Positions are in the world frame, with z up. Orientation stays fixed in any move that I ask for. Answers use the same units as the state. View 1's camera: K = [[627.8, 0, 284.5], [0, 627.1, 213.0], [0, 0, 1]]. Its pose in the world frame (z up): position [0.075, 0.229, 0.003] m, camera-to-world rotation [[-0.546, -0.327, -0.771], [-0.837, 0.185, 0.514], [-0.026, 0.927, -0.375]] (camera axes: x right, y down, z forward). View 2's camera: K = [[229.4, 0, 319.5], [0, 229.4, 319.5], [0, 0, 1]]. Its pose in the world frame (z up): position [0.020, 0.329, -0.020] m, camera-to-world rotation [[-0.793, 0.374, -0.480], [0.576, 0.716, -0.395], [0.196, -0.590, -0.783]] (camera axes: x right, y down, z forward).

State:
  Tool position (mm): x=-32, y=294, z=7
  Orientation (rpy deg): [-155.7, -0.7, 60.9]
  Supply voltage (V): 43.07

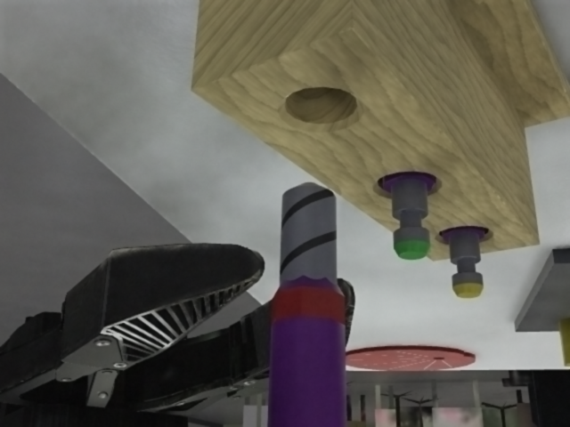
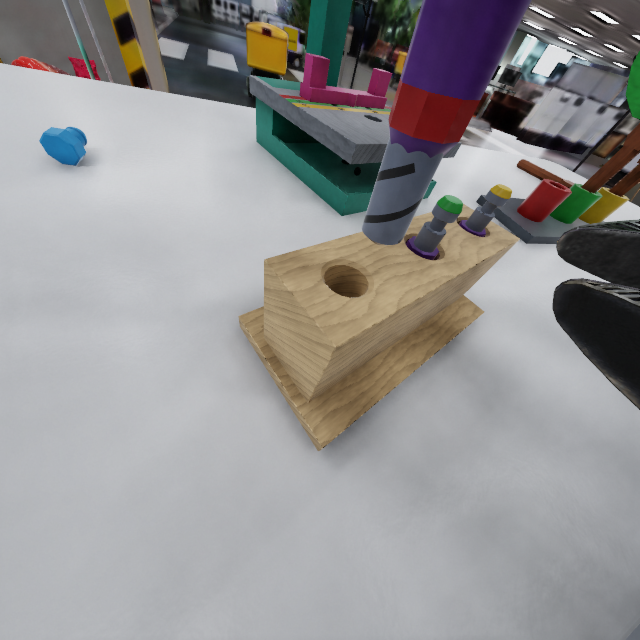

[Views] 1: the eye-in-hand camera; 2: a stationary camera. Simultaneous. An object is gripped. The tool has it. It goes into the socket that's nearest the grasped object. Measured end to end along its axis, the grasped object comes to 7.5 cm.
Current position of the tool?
x=-32, y=294, z=7

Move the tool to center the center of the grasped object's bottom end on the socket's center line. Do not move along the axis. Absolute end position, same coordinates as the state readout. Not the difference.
x=-30, y=290, z=7
